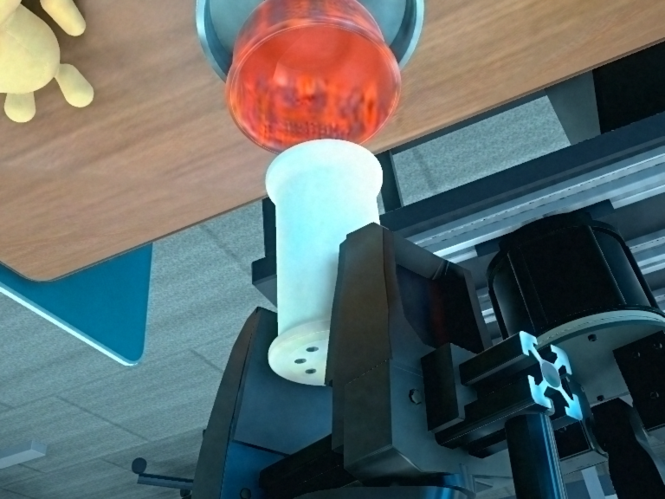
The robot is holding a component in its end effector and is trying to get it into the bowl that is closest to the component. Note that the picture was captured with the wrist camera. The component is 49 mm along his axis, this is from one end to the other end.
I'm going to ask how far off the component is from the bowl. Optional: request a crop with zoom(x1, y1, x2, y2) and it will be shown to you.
zoom(130, 0, 510, 380)
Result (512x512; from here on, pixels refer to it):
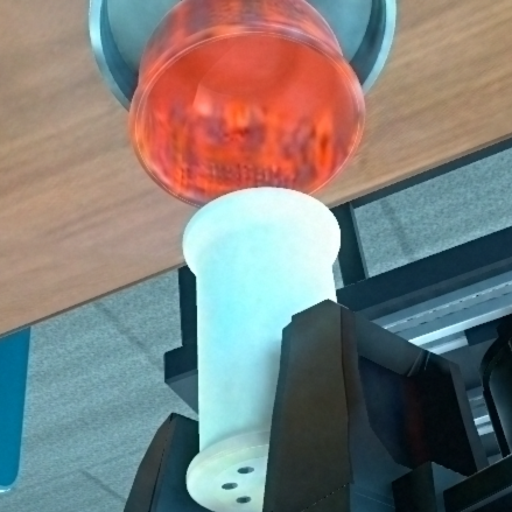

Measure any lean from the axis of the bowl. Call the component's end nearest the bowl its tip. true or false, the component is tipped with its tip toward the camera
true

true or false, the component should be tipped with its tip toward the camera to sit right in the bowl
false

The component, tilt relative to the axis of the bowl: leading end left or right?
right

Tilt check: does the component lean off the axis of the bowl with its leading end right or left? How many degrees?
right, 2°

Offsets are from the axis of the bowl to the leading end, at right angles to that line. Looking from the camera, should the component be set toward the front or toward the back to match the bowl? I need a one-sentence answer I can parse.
It should be set toward the front.

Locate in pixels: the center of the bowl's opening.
(248, 131)

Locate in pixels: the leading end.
(261, 241)

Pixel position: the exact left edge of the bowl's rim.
(142, 146)

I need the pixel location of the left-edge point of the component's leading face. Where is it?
(183, 249)

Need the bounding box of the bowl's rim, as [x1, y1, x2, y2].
[141, 36, 354, 209]

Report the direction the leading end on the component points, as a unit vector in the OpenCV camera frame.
[-0.07, -0.83, 0.55]

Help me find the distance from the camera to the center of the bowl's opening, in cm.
17.6 cm

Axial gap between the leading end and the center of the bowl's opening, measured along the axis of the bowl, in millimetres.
25.2 mm

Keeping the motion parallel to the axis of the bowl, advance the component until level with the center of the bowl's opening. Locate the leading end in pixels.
(249, 152)
